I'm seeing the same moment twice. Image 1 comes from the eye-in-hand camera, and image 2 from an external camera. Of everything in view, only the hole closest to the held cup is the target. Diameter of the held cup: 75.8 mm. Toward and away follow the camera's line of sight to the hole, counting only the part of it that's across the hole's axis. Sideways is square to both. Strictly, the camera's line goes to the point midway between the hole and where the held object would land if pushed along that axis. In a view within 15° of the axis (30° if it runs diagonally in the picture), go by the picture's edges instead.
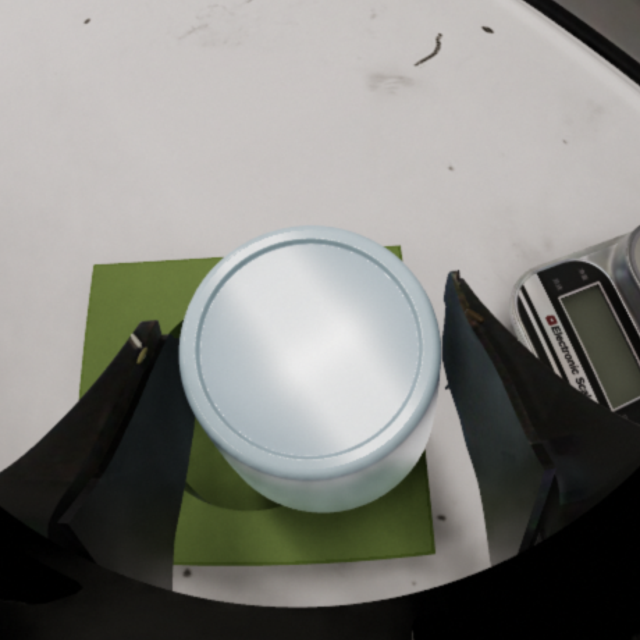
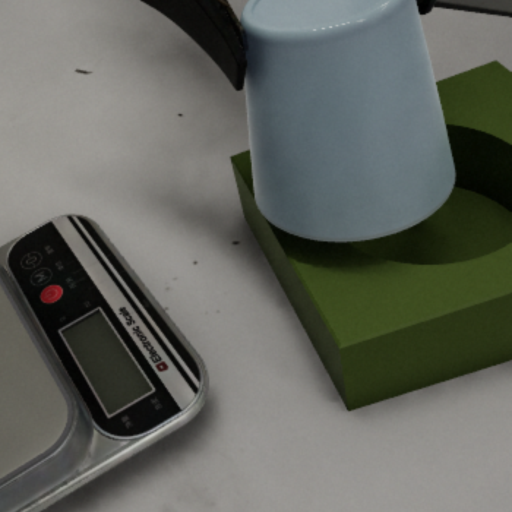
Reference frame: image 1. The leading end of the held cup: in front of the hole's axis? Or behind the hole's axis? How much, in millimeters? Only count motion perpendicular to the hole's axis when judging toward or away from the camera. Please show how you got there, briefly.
Image 1: bottom at (322, 399), hole at (248, 397)
Image 2: bottom at (349, 180), hole at (422, 188)
Let g be the gap along the axis, d the offset away from image 1's camera, and s the offset to the right in image 1
s ≈ 23.8 mm
In image 1 it looks -12.6 mm out along the axis: 0.3 g + 0.94 d - 0.17 s = -12.6
In image 2 it looks 3.8 mm out along the axis: 0.72 g - 0.49 d - 0.49 s = 3.8
Solving: g = 12.6 mm, d = -13.1 mm
Answer: in front, 13.1 mm
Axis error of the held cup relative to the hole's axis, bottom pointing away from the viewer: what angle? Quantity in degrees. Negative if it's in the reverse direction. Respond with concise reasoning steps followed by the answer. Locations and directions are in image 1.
If it were straight, the held cup would be seen about 15° from end-on
It's seen about 8° from end-on
Its rear end leans 15 - 8 = 7° toward the viewer, so its bottom points away from the viewer
Answer: 7
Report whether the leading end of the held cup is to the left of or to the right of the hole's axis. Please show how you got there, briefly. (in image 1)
Bottom at (322, 399), hole at (248, 397)
Gap along the axis ≈ 12.7 mm
Pushed straight in, it lands at (324, 408)
Its miss has a component of 67.1 px to the right
Scale that way ≈ 2.82 px/mm
Offset = 67.1 / 2.82 = 23.8 mm
Answer: right
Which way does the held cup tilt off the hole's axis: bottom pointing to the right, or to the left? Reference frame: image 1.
right
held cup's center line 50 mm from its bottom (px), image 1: (315, 372)
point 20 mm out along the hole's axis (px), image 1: (239, 382)
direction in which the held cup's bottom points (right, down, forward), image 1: [0.04, 0.41, 0.91]
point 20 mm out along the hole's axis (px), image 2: (421, 151)
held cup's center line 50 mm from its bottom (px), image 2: (332, 72)
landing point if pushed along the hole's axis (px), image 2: (351, 202)
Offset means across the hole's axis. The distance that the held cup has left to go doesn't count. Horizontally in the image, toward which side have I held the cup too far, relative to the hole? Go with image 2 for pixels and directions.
The left.
